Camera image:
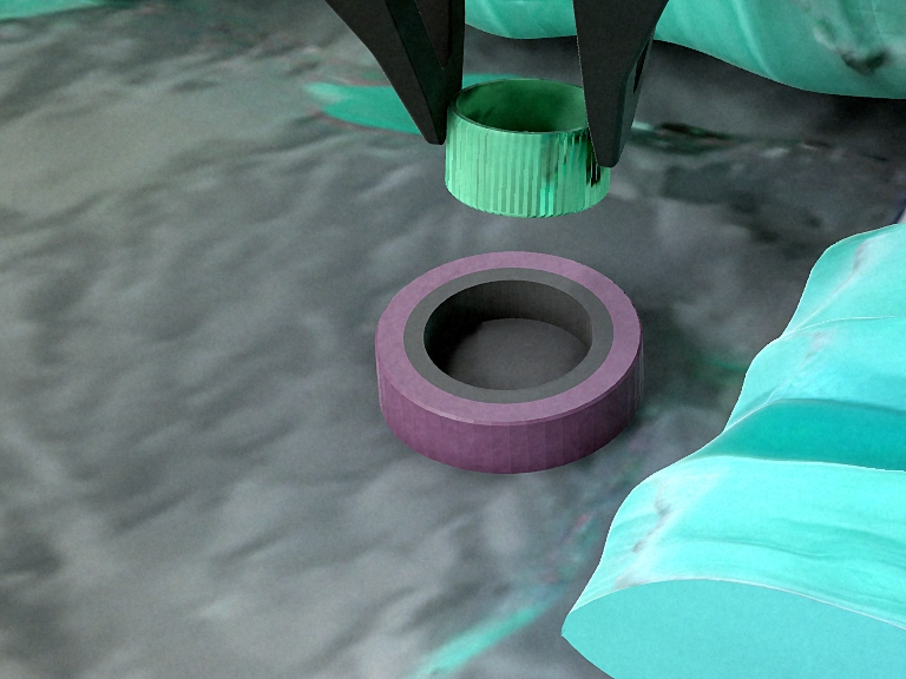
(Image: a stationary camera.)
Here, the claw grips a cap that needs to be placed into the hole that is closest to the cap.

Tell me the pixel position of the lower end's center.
(527, 188)

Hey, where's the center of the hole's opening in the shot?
(508, 334)

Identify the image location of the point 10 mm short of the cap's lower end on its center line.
(528, 139)

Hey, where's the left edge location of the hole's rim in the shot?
(423, 337)

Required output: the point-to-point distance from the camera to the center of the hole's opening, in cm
67.8 cm

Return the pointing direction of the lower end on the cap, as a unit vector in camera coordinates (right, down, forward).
[-0.02, 0.91, 0.42]

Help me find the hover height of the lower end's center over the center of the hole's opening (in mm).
37.5 mm

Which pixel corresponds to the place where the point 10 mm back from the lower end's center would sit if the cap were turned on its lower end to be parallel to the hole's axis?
(525, 146)

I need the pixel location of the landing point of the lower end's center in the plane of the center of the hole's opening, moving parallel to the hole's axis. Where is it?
(533, 336)

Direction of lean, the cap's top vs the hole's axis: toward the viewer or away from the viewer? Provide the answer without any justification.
Away

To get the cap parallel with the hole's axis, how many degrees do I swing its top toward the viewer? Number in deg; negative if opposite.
15.8

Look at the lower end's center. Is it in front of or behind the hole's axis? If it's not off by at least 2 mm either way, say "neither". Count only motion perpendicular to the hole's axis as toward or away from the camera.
neither

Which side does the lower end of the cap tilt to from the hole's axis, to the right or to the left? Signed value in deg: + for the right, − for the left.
-4.1

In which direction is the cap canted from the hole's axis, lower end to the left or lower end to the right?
Left
